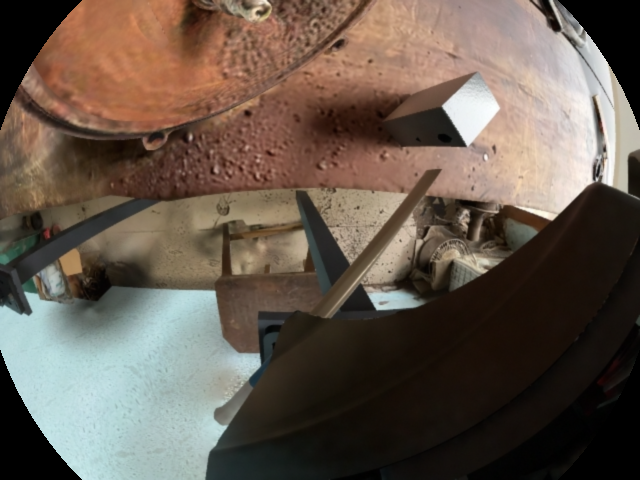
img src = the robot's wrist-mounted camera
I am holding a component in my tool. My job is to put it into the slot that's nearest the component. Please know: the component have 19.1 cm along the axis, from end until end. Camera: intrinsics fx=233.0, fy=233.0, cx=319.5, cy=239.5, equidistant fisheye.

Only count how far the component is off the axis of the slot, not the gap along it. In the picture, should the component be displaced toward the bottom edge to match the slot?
No

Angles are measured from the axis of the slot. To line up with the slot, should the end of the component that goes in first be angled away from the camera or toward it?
toward

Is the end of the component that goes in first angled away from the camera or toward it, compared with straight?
away

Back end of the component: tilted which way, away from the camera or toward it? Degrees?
Toward the camera, 11°

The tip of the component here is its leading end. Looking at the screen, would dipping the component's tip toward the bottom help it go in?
Yes

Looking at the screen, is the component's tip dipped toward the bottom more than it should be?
No

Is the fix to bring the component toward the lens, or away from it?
Toward the lens, 2.2 mm.
